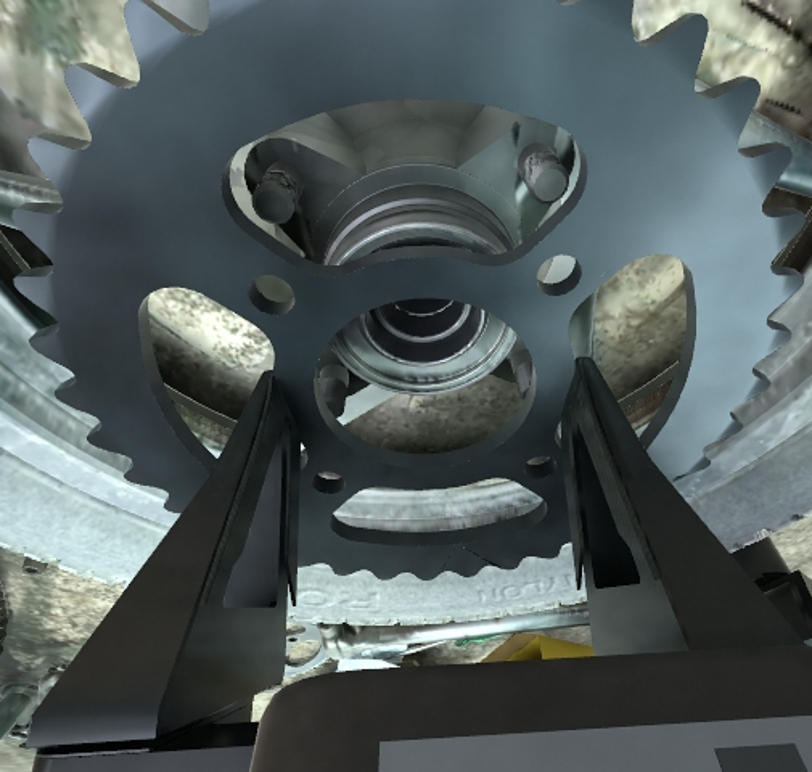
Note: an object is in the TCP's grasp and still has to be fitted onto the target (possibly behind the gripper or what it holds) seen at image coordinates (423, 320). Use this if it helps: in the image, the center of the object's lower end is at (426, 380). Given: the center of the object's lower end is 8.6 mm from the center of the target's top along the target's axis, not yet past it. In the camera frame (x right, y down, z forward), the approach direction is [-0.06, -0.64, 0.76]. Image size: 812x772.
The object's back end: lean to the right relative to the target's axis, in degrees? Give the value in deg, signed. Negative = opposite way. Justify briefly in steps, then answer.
Leading end at (426, 380)
10 mm back along its center line: (426, 404)
If it were straight, that would be at (427, 405)
The difference has a component of 0.4 px to the left
At about 3.8 px/mm, that's 0.4 / 3.8 = 0.1 mm
Its back end leans asin(0.1 / 10) = 1° that way, so its leading end points to the right
Answer: -1
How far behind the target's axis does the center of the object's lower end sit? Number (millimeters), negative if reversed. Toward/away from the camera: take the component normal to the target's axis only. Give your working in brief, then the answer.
Leading end at (426, 380), target at (423, 320)
Gap along the axis ≈ 8.6 mm
Pushed straight on, it lands at (425, 362)
Its miss has a component of 42.1 px away from the viewer
Scale that way ≈ 2.92 px/mm
Offset = 42.1 / 2.92 = 14.4 mm
Answer: 14.4
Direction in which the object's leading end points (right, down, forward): [-0.05, -0.64, 0.77]
